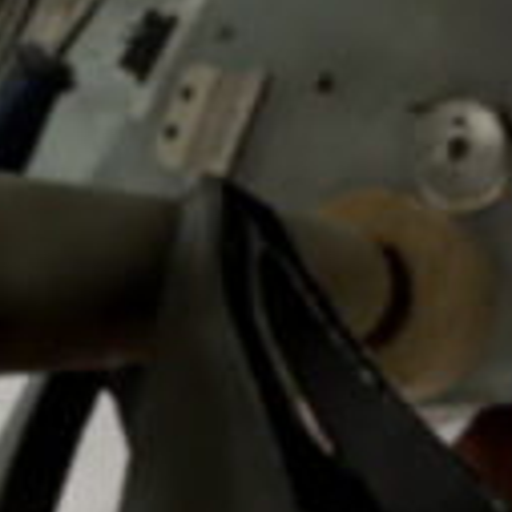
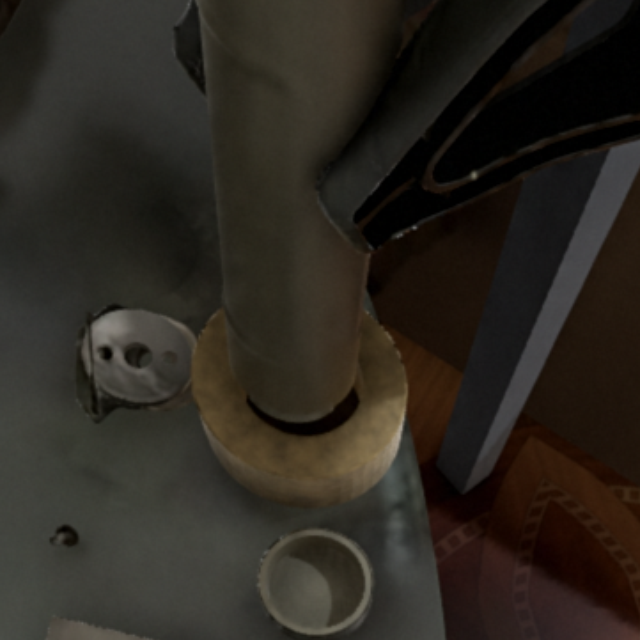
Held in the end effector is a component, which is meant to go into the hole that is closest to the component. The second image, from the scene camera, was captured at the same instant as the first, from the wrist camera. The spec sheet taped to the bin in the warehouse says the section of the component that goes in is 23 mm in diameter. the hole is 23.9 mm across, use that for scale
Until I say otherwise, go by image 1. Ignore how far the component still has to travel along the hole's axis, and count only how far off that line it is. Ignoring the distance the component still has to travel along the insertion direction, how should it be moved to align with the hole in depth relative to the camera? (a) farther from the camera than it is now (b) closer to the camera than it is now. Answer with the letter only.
b

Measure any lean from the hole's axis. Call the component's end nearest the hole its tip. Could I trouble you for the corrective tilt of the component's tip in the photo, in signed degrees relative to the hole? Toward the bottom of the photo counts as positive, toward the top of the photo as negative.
+4°

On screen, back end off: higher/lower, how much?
Lower, 4°

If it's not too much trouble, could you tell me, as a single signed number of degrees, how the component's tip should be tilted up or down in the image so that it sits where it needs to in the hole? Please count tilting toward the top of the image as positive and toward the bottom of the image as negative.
-4°

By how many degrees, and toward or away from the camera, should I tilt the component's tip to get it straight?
8 degrees, toward the camera.

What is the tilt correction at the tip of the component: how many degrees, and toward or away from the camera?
8° toward the camera

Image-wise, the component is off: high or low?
High

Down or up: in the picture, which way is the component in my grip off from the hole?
up

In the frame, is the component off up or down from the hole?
up
